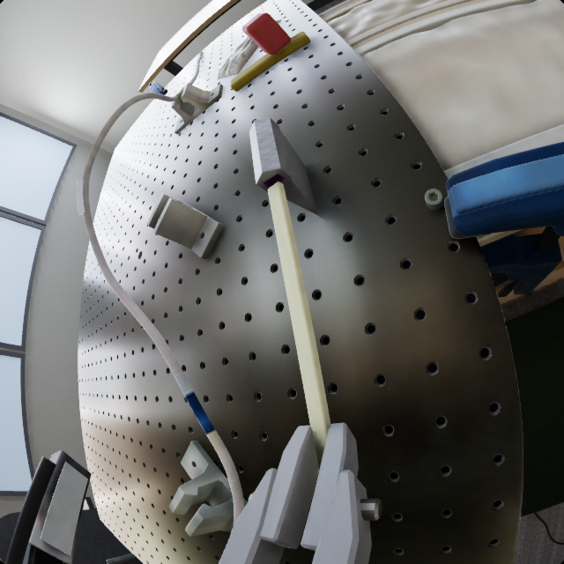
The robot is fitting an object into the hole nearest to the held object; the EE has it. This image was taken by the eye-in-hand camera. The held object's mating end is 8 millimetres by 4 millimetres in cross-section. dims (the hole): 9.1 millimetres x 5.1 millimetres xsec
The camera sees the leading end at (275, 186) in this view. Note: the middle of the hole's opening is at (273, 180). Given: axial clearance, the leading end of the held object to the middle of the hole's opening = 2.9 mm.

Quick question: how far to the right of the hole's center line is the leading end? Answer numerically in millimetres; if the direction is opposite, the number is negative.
0
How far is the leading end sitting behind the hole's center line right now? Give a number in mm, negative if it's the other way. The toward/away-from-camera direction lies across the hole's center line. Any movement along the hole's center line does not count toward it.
1
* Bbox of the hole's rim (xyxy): [263, 173, 284, 187]
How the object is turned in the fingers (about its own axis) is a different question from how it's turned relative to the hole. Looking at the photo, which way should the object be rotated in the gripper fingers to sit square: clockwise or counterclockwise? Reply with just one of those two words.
clockwise
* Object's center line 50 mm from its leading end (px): (295, 286)
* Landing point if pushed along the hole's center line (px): (274, 181)
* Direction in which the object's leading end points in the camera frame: [-0.17, -0.95, 0.27]
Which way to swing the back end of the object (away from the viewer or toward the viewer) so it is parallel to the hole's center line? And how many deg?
Toward, 5°
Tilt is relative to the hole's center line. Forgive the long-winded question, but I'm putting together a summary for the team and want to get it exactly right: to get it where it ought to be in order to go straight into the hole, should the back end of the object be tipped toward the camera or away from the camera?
Toward
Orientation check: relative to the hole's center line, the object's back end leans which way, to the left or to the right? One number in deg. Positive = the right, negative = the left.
1
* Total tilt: 5°
